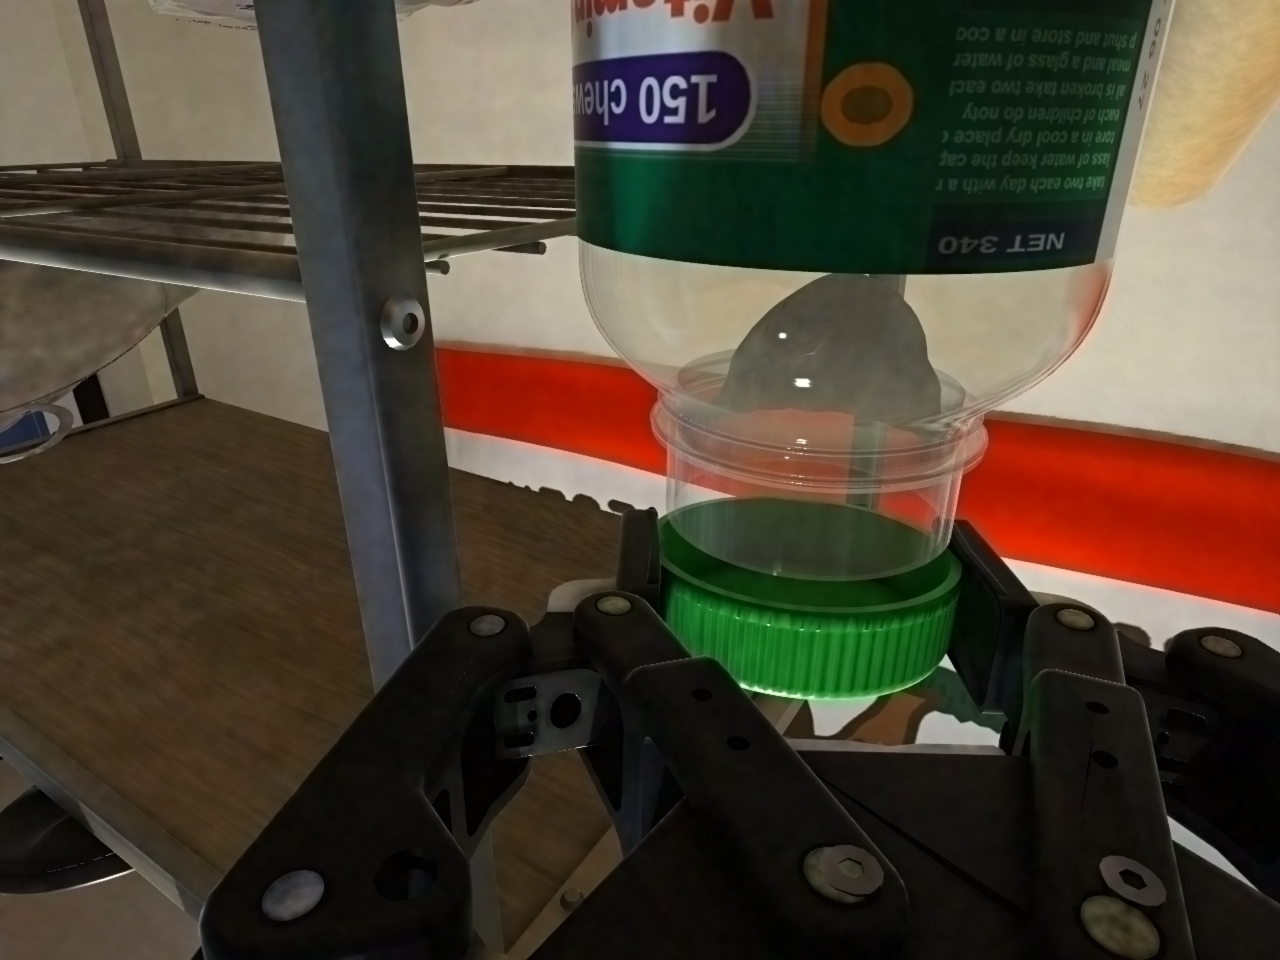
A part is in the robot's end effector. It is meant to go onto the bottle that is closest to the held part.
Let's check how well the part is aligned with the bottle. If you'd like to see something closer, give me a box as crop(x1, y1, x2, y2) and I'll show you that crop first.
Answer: crop(580, 340, 1060, 820)
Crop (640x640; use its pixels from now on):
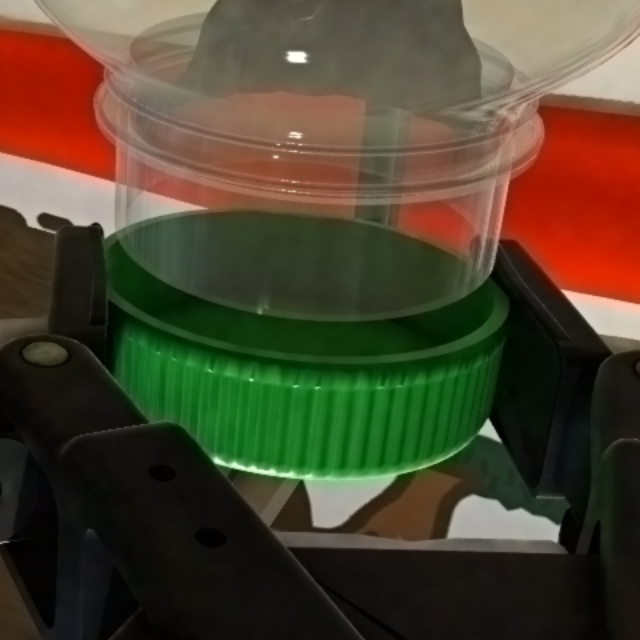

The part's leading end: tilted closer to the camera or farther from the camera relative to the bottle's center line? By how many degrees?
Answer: farther, 7 degrees

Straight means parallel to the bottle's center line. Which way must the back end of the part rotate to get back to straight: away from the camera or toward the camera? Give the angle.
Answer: Away from the camera, 7°

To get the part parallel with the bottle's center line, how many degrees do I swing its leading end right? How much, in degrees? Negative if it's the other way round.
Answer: 0

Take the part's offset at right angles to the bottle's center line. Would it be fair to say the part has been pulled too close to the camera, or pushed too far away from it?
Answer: pushed

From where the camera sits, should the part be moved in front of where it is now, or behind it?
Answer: in front
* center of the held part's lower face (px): (292, 271)
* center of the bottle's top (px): (299, 228)
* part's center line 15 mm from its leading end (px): (284, 365)
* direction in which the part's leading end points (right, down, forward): [0.03, -0.95, -0.30]

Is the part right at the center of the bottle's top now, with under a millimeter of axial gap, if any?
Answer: no
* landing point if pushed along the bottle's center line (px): (298, 208)
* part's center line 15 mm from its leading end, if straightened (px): (285, 359)
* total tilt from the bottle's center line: 7 degrees
